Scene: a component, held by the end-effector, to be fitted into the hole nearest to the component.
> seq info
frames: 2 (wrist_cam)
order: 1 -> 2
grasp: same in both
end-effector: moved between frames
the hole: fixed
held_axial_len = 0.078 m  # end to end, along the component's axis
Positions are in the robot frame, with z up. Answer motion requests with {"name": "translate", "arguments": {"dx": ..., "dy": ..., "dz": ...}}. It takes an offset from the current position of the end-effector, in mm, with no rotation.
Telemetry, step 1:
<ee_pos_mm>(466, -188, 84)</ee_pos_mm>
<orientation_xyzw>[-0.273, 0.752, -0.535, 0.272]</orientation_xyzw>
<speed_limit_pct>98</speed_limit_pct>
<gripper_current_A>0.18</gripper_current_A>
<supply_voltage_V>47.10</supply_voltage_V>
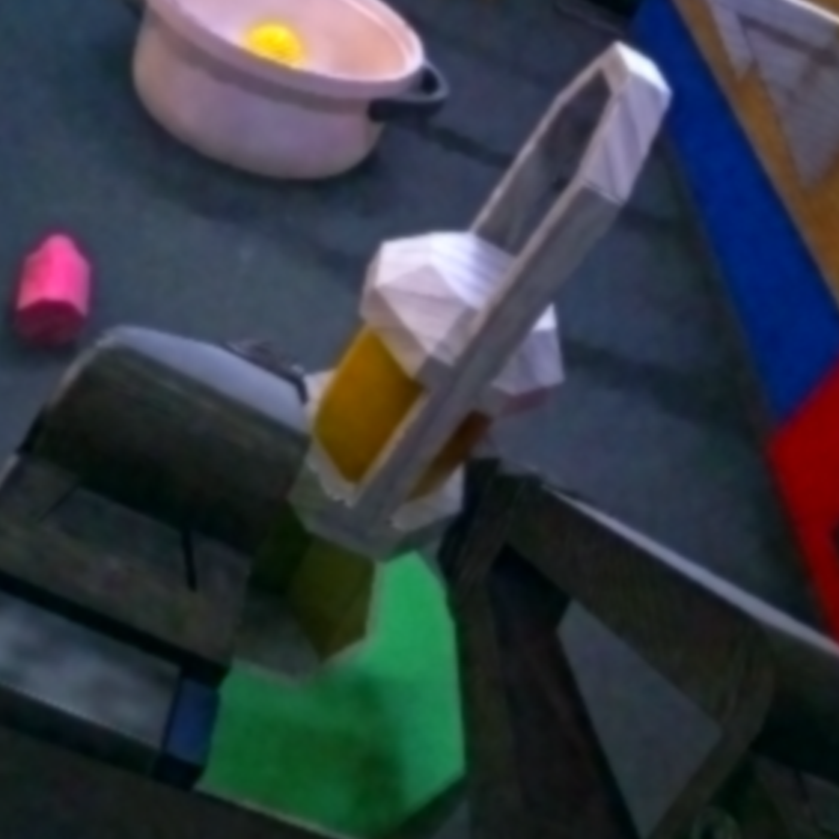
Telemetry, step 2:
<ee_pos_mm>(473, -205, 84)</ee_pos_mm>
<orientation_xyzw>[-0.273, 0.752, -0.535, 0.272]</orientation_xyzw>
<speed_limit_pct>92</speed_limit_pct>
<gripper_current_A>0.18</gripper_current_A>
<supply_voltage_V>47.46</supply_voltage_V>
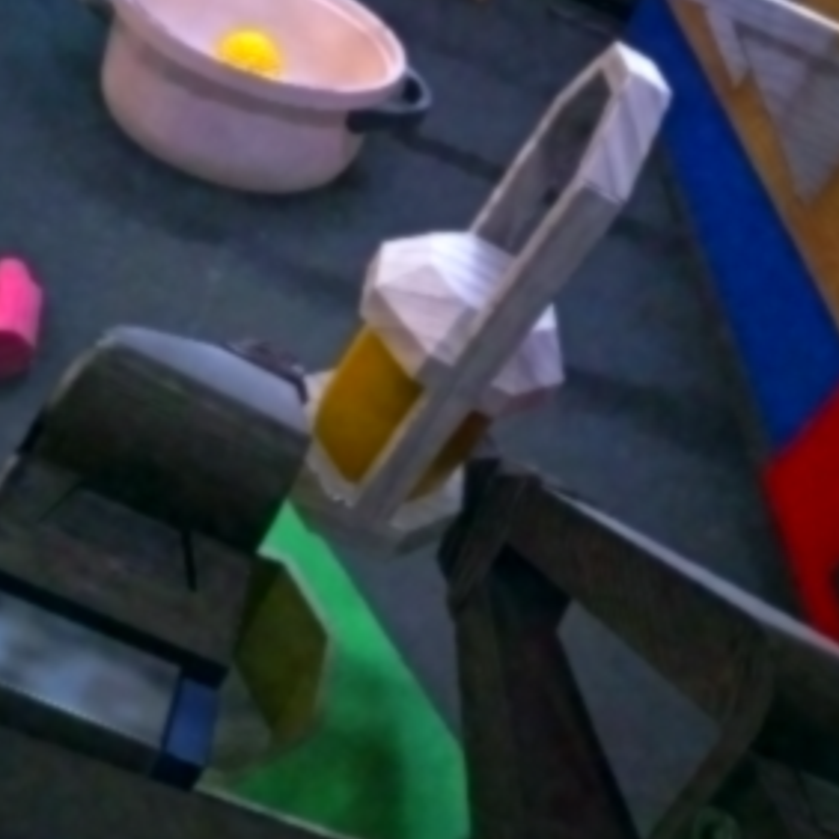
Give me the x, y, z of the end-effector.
(473, -205, 84)
